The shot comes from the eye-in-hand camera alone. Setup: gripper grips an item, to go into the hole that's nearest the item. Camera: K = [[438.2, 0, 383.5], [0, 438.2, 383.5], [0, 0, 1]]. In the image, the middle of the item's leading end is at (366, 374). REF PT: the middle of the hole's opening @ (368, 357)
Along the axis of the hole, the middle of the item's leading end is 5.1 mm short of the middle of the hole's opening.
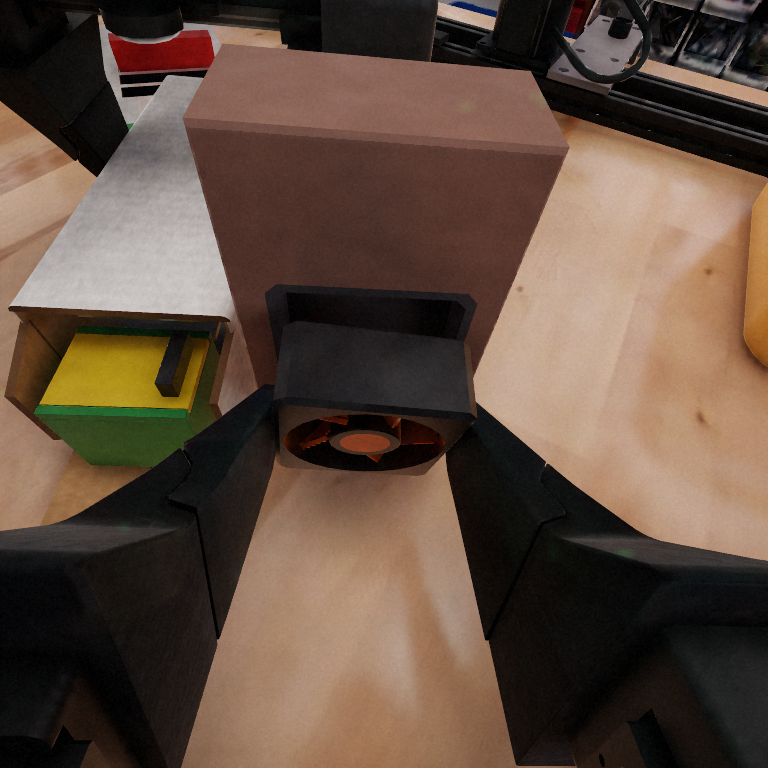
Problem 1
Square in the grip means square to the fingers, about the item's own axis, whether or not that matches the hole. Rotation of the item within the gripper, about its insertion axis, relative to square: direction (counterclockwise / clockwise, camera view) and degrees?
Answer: clockwise, 6°
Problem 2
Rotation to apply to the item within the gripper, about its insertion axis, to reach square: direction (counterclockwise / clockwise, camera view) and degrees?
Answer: counterclockwise, 6°
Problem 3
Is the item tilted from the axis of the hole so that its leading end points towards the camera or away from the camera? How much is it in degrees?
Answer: Towards, 7°
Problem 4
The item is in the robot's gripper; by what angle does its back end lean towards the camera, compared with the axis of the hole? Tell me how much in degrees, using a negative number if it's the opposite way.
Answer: -7
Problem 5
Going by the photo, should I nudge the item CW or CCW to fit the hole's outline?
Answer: Nudge it 6° CCW.
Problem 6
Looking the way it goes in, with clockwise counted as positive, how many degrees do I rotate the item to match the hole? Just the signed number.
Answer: -6
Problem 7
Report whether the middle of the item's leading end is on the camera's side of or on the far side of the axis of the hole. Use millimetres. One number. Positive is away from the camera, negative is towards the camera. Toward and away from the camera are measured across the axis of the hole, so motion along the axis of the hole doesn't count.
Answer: 0.6
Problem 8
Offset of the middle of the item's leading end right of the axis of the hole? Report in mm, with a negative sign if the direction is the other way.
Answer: -0.3
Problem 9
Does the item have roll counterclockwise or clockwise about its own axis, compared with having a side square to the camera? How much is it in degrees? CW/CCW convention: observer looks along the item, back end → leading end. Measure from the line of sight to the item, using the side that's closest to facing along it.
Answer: Clockwise, 8°
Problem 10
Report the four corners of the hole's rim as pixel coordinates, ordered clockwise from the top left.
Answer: (274, 291), (468, 301), (435, 404), (292, 399)
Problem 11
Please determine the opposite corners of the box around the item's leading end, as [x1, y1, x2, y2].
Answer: [283, 315, 473, 414]
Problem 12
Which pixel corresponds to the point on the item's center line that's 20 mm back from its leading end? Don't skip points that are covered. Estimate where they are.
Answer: (364, 447)
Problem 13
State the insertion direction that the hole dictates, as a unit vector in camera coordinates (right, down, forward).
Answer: [-0.01, -0.82, 0.58]
